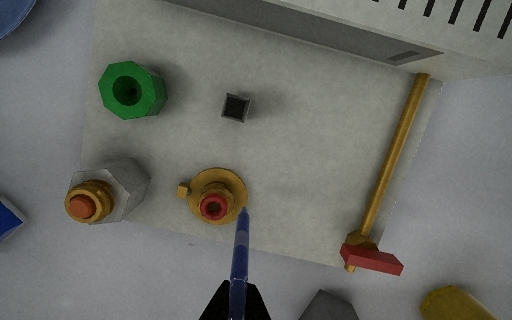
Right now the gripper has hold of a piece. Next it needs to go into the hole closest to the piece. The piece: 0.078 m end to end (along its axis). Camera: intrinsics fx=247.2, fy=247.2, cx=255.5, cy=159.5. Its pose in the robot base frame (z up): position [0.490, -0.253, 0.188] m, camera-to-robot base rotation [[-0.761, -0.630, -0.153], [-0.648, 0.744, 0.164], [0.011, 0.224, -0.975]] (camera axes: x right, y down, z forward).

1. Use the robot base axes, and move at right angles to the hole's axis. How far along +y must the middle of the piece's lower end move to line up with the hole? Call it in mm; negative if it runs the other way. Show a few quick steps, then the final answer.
Move right ≈ -19.4 mm, along [-0.89, -0.45, 0.00]
Move farther from the camera ≈ 5.2 mm, along [-0.45, 0.89, 0.00]
y: -19.4 × -0.45 + 5.2 × 0.89 = 13.4 mm
So: +13.4
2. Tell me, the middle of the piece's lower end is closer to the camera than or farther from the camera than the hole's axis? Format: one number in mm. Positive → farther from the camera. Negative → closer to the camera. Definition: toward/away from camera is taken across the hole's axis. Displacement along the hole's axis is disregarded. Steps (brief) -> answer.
Leading end at (244, 208), hole at (213, 208)
Gap along the axis ≈ 1.7 mm
Pushed straight in, it lands at (244, 207)
Its miss has a component of 7.5 px closer to the camera
Scale that way ≈ 1.43 px/mm
Offset = 7.5 / 1.43 = 5.2 mm
So: -5.2
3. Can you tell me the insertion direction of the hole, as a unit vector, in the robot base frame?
[0.00, 0.00, -1.00]
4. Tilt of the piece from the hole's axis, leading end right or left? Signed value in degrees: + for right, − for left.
-1
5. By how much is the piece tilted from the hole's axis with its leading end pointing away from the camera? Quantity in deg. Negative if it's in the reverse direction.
-6
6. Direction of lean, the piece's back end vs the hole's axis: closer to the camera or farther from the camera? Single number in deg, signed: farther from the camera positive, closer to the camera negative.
+6
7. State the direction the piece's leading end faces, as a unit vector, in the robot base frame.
[0.07, -0.08, -0.99]
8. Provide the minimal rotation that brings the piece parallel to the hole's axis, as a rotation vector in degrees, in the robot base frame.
[5, 4, 0]
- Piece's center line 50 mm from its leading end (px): (239, 265)
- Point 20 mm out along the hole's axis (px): (207, 223)
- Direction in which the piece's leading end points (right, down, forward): [-0.01, -0.33, 0.95]
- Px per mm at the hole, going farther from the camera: 1.4
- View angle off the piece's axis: 30 degrees
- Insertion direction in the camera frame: [-0.01, -0.22, 0.97]
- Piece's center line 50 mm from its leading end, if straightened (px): (240, 255)
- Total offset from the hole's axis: 20.1 mm
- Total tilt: 6 degrees
